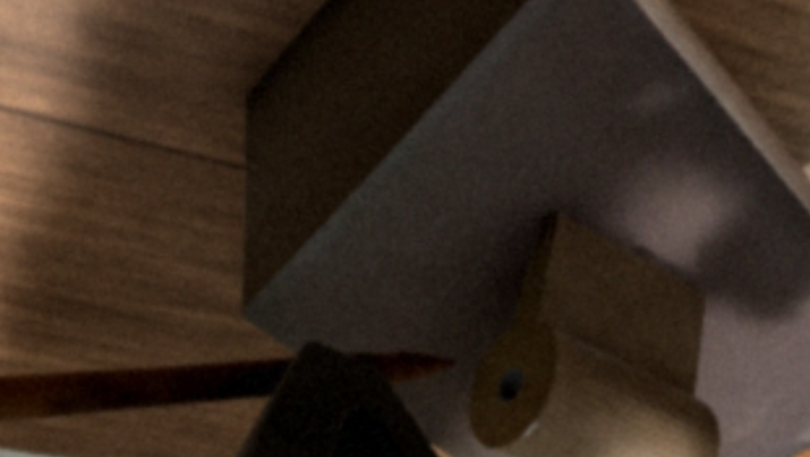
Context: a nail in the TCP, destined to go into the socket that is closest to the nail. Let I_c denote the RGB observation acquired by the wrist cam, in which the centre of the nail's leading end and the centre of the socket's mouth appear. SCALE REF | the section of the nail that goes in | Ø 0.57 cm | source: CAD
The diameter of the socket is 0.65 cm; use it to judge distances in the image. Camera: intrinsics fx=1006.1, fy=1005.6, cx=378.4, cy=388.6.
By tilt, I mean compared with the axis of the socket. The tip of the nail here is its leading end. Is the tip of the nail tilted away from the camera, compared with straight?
Yes

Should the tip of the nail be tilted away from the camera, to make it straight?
No

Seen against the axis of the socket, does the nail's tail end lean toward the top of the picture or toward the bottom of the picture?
Down

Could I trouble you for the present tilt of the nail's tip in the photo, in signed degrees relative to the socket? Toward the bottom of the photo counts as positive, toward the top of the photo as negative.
-17°

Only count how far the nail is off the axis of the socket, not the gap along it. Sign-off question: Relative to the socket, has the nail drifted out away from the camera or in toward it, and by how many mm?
Out away from the camera, 2.3 mm

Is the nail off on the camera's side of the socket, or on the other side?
the other side
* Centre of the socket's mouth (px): [510, 384]
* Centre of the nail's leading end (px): [452, 362]
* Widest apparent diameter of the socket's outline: 35 px
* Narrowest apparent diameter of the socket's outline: 19 px
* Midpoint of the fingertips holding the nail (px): [335, 377]
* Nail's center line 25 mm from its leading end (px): [361, 370]
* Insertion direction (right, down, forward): [0.83, 0.33, 0.45]
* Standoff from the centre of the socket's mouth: 1.22 cm
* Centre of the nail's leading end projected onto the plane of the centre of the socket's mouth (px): [502, 384]
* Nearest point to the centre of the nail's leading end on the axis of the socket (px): [459, 362]
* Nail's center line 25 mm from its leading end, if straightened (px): [339, 313]
